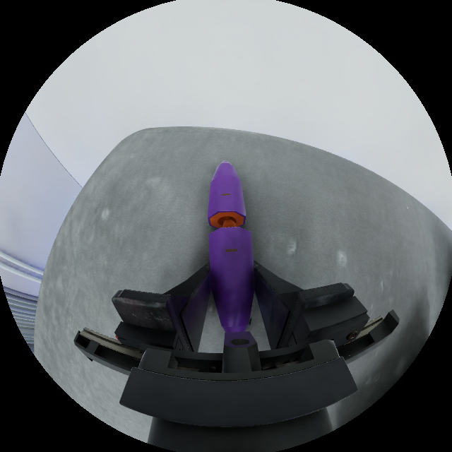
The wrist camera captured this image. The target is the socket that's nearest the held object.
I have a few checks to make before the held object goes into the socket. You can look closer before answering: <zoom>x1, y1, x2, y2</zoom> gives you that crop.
<zoom>170, 170, 270, 270</zoom>
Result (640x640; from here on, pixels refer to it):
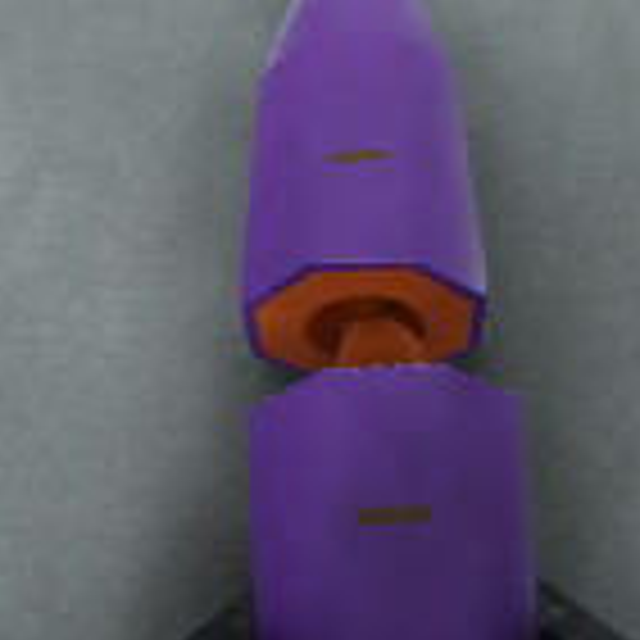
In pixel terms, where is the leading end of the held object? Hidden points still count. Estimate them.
(378, 325)
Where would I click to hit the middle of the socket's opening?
(365, 327)
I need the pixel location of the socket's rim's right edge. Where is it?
(424, 326)
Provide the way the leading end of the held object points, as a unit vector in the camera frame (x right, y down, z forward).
[-0.04, -0.88, 0.47]
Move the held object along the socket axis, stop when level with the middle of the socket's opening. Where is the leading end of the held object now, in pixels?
(377, 311)
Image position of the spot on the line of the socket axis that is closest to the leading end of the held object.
(365, 341)
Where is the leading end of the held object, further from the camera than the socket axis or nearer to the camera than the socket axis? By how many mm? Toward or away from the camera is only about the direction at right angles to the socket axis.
4.5 mm nearer
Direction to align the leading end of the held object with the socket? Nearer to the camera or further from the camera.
further
